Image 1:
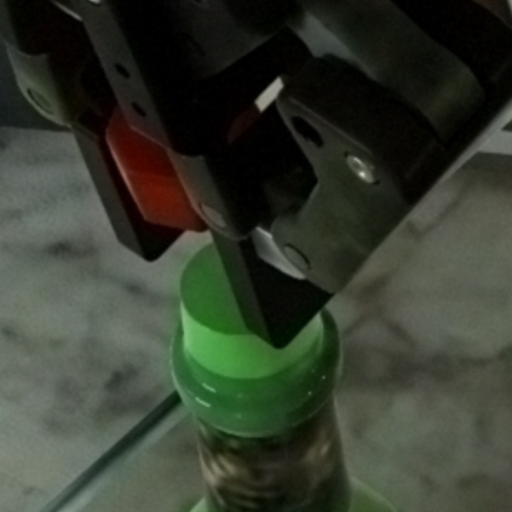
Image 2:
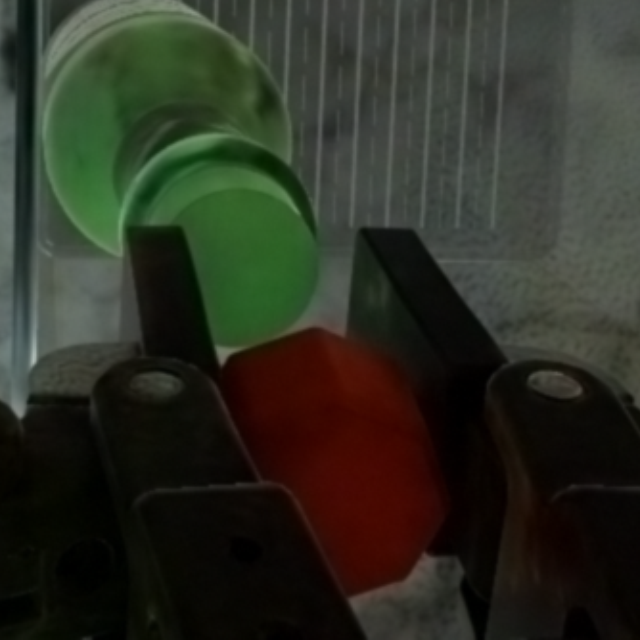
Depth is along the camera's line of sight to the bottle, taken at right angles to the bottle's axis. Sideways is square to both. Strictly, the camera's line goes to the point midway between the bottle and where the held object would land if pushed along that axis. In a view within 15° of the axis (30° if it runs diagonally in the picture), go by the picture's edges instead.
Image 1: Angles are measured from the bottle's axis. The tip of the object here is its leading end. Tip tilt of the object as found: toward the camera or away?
As found, the tip is tilted 7° away from the camera.
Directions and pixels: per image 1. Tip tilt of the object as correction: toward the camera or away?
As correction, the tip should be tilted 7° toward the camera.
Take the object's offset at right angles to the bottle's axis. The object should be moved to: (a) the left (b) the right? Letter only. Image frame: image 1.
b
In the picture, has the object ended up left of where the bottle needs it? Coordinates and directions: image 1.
Yes
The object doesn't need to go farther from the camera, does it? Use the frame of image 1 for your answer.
Yes, it does.
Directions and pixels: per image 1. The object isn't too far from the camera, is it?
No, it isn't.
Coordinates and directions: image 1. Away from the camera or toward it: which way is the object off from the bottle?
toward
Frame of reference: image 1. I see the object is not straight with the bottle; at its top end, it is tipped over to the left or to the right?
It is tipped to the left.
